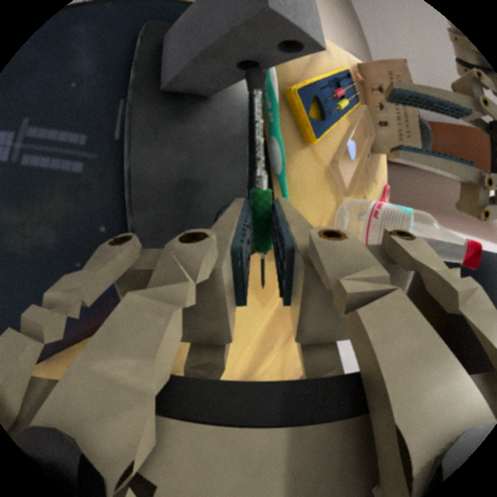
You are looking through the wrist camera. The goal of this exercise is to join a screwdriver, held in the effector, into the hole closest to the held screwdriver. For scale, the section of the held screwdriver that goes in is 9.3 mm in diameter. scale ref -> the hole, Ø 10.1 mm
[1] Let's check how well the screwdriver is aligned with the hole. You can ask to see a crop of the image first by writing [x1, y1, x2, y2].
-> [200, 20, 320, 140]
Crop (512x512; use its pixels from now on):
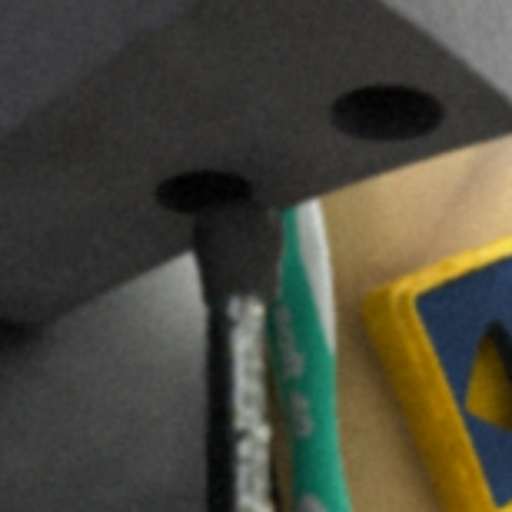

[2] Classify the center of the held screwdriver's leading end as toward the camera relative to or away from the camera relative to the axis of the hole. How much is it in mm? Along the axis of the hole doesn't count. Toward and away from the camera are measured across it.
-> 3.1 mm toward

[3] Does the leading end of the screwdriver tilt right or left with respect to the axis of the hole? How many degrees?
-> 0.1 degrees left

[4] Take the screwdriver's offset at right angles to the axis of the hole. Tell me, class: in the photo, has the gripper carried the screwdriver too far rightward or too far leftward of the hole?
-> It has carried it too far rightward.

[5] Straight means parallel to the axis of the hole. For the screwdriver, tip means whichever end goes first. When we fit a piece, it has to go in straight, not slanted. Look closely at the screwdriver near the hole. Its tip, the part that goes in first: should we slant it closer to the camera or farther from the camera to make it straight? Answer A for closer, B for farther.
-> B

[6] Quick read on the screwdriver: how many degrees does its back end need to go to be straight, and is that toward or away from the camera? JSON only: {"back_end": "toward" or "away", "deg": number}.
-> {"back_end": "toward", "deg": 6.8}
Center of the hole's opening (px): (203, 193)
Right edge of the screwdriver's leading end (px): (283, 213)
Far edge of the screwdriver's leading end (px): (236, 228)
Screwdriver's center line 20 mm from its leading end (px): (246, 393)
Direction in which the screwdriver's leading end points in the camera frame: [-0.05, -0.89, -0.46]
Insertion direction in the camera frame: [-0.04, -0.94, -0.35]
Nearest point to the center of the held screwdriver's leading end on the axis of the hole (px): (205, 228)
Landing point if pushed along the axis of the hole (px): (234, 178)
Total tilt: 6.8 degrees
